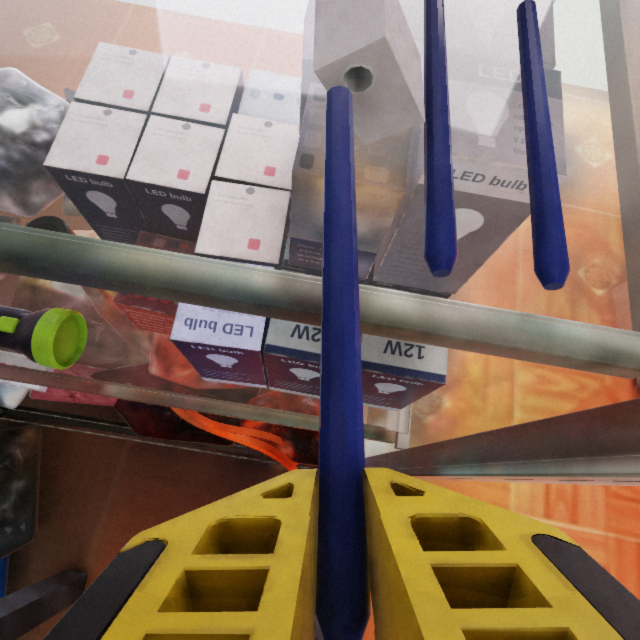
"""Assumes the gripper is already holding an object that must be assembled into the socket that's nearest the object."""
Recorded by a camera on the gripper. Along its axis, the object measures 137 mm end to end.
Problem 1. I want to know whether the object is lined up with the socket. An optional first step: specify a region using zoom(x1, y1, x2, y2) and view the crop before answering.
zoom(230, 0, 420, 190)
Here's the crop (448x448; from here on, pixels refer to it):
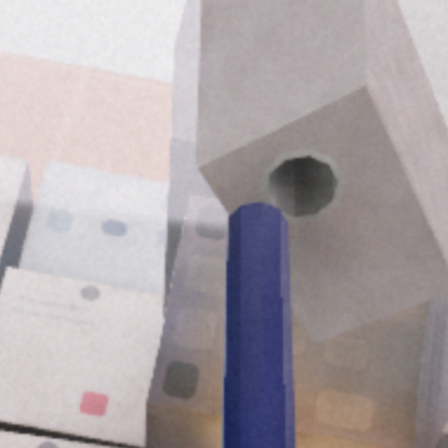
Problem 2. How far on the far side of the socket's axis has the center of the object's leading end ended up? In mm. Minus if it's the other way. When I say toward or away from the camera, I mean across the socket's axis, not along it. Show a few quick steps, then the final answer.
Leading end at (256, 228), socket at (301, 187)
Gap along the axis ≈ 10.7 mm
Pushed straight in, it lands at (257, 165)
Its miss has a component of 24.1 px closer to the camera
Scale that way ≈ 6.58 px/mm
Offset = 24.1 / 6.58 = 3.7 mm
Final answer: -3.7
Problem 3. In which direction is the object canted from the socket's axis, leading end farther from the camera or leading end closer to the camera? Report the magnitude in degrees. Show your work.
Leading end at (256, 228)
20 mm back along its center line: (257, 354)
If it were straight, that would be at (255, 356)
The difference has a component of 2.1 px closer to the camera
At about 5.86 px/mm, that's 2.1 / 5.86 = 0.4 mm
Its tail end leans asin(0.4 / 20) = 1° that way, so its leading end points farther from the camera
Final answer: 1° farther
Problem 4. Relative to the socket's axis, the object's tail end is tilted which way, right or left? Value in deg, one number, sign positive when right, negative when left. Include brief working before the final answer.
Leading end at (256, 228)
20 mm back along its center line: (257, 354)
If it were straight, that would be at (255, 356)
The difference has a component of 2.1 px right
At about 8.36 px/mm, that's 2.1 / 8.36 = 0.3 mm
Its tail end leans asin(0.3 / 20) = 1° that way, so its leading end points left
Final answer: +1
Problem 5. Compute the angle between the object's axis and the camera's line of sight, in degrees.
42
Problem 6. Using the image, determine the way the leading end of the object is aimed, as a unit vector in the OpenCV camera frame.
[0.01, -0.94, 0.35]
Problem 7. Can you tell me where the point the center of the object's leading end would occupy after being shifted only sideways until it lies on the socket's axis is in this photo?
(302, 250)
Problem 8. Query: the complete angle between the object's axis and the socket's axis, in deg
1
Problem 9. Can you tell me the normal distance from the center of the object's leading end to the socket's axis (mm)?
6.9
